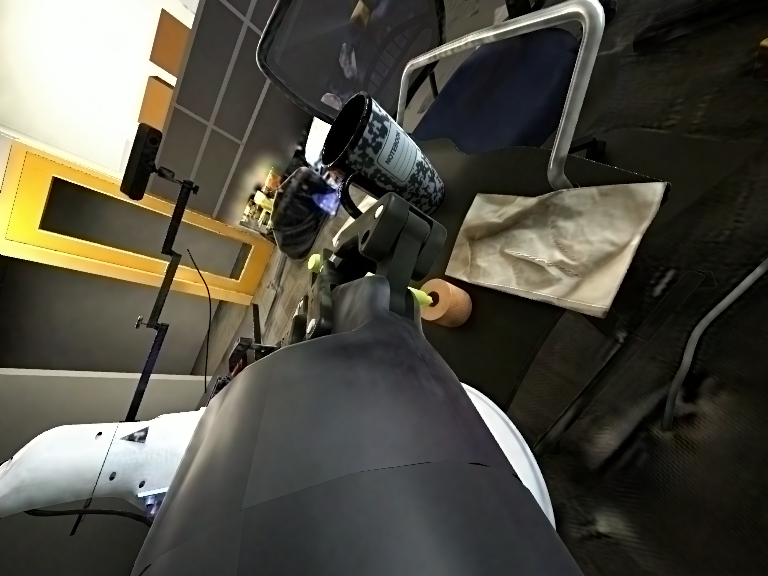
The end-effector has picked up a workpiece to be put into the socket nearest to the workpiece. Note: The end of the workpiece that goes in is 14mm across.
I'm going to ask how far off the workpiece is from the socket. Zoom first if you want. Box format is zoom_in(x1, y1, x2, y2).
zoom_in(370, 260, 470, 360)
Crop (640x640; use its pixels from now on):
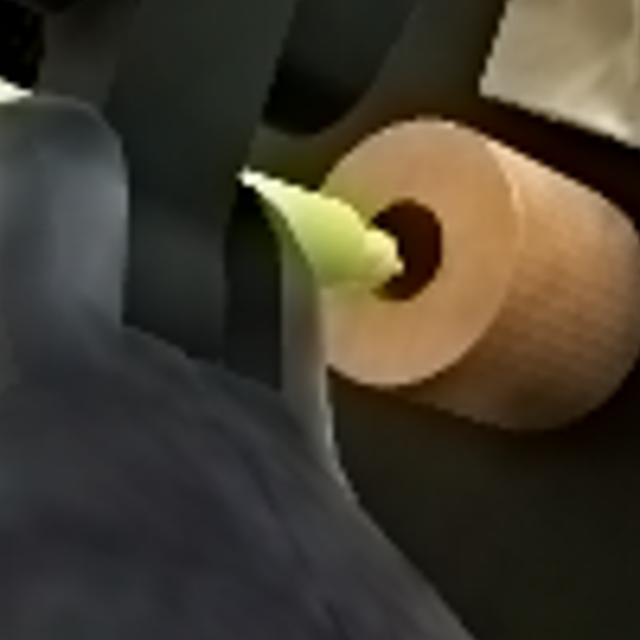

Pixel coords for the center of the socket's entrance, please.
(399, 251)

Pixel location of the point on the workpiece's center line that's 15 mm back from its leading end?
(343, 250)

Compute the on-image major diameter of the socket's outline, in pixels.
105

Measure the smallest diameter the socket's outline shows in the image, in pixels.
83

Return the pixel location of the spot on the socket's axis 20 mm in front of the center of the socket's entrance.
(323, 221)

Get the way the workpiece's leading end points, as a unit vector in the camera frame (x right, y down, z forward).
[0.73, 0.24, 0.65]

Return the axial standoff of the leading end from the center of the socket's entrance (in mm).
1.6

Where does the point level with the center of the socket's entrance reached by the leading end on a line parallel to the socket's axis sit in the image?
(405, 271)

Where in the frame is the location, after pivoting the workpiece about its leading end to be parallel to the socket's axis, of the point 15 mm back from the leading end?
(342, 247)

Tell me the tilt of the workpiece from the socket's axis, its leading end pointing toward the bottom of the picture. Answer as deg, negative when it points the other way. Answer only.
-2
